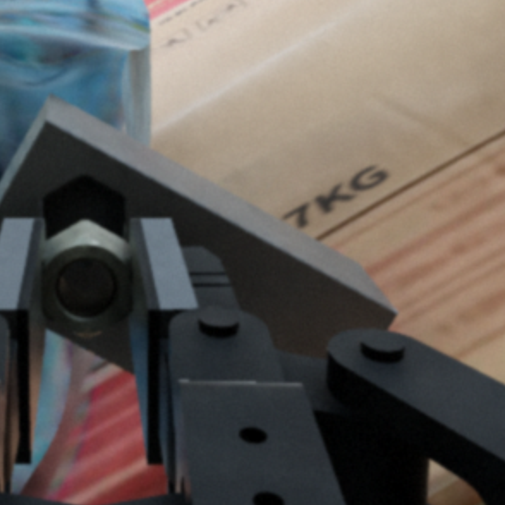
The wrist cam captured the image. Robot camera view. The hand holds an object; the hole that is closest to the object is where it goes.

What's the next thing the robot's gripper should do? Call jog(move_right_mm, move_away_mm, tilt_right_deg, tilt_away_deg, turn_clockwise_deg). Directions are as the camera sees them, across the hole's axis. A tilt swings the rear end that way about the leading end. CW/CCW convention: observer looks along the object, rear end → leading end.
jog(-0.2, 1.9, 0, 3, 0)
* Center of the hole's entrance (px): (83, 221)
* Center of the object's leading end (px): (85, 266)
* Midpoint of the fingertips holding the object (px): (88, 290)
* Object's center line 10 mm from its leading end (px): (86, 287)
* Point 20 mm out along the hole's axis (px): (84, 258)
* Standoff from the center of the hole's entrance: 28.5 mm
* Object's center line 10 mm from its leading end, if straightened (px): (86, 290)
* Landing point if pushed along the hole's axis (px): (84, 212)
